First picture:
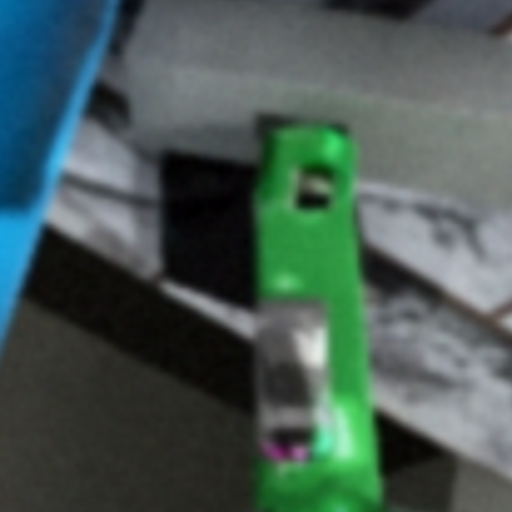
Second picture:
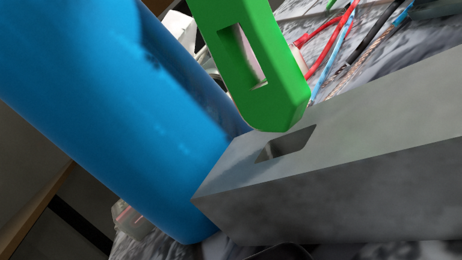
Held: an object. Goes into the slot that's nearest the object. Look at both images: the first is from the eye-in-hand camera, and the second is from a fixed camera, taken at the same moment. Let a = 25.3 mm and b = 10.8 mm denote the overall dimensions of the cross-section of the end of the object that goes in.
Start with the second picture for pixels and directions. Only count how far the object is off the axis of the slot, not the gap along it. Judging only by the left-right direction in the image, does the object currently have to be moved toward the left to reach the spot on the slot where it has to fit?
Yes
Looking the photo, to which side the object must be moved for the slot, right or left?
Left
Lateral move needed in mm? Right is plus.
-4 mm
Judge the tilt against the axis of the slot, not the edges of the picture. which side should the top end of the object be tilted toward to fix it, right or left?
left
